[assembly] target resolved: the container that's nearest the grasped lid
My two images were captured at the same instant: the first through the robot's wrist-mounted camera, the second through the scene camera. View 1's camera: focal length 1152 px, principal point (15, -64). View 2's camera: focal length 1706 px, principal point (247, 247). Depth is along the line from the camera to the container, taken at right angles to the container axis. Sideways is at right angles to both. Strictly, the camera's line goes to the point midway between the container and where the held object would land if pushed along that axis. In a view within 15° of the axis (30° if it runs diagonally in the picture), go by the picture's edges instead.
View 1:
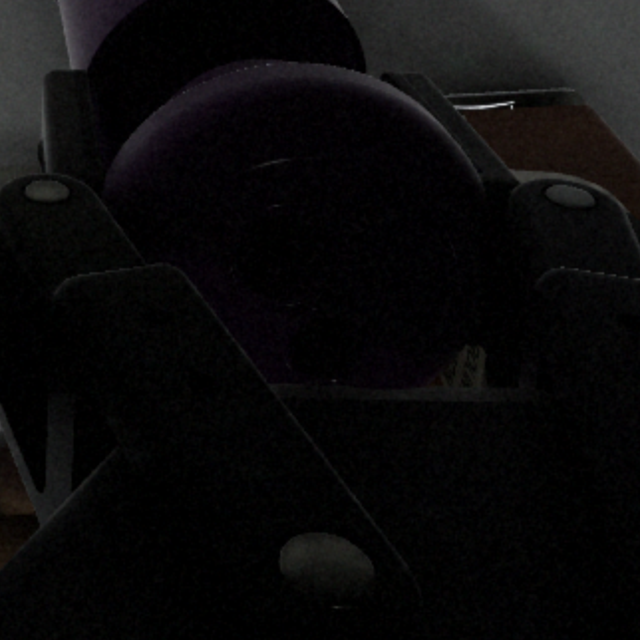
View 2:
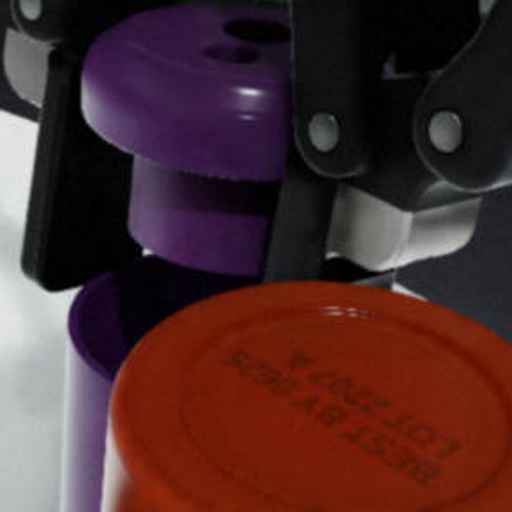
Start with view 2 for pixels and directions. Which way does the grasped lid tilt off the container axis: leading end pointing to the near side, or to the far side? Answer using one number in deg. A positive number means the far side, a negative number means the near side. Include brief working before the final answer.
Leading end at (225, 232)
30 mm back along its center line: (248, 40)
If it were straight, that would be at (242, 51)
The difference has a component of 13.3 px to the far side
At about 3.08 px/mm, that's 13.3 / 3.08 = 4.3 mm
Its tail end leans asin(4.3 / 30) = 8° that way, so its leading end points to the near side
Answer: -8
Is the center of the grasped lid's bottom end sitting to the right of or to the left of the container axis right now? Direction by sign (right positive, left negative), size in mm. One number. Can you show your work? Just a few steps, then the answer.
Leading end at (225, 232), container at (206, 323)
Gap along the axis ≈ 16.1 mm
Pushed straight in, it lands at (216, 320)
Its miss has a component of 9.9 px right
Scale that way ≈ 6.5 px/mm
Offset = 9.9 / 6.5 = 1.5 mm
Answer: +1.5
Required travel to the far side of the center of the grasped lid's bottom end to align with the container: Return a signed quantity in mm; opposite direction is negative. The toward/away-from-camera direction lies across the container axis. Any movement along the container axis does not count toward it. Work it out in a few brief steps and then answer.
View 2: leading end at (225, 232), container at (206, 323)
View 1: leading end at (254, 156), container at (224, 99)
Let g be the gap along the axis, d the offset away from view 2's camera, and s the offset to the right in view 2
s ≈ 1.5 mm
In view 2 it looks 13.8 mm out along the axis: 0.82 g + 0.57 d = 13.8
In view 1 it looks 8.5 mm out along the axis: 0.6 g - 0.75 d - 0.27 s = 8.5
Solving: g = 16.1 mm, d = 1.0 mm
Answer: -1.0
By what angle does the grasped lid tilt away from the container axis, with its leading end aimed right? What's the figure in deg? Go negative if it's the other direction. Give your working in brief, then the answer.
Leading end at (225, 232)
30 mm back along its center line: (248, 40)
If it were straight, that would be at (242, 51)
The difference has a component of 5.3 px right
At about 7.09 px/mm, that's 5.3 / 7.09 = 0.7 mm
Its tail end leans asin(0.7 / 30) = 1° that way, so its leading end points left
Answer: -1
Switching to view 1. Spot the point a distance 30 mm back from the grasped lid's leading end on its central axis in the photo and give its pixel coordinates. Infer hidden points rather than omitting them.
(303, 297)
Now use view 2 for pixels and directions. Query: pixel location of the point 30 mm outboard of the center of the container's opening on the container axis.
(221, 153)
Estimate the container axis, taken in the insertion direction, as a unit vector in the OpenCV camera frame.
[-0.09, 0.84, 0.53]
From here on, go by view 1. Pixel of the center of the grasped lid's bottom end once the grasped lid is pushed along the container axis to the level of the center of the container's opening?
(227, 88)
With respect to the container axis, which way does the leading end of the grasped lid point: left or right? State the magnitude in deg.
Right, 1°
